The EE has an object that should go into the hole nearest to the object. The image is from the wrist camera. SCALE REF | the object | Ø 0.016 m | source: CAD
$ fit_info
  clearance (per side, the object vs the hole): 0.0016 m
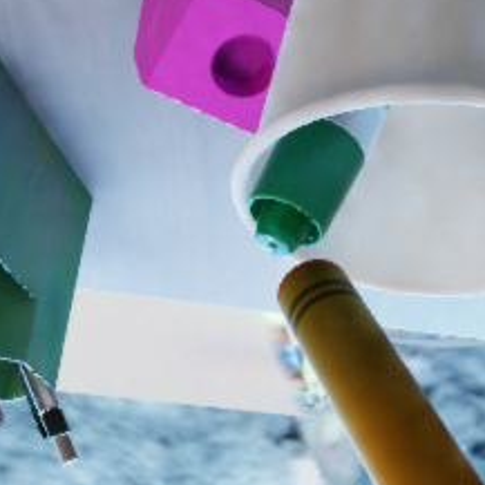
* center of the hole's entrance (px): (244, 66)
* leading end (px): (311, 289)
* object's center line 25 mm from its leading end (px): (351, 357)
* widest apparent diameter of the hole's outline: 68 px
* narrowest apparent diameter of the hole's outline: 62 px
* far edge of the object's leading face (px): (323, 315)
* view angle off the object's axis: 38°
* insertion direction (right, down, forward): [-0.30, -0.60, 0.74]
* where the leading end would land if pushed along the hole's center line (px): (221, 76)
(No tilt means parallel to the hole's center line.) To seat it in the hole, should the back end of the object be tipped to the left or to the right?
left
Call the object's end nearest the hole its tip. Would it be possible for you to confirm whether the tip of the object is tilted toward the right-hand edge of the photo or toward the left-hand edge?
It is tilted toward the left-hand edge.
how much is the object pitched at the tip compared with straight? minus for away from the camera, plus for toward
-2°
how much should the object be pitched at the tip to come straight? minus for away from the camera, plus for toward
+2°
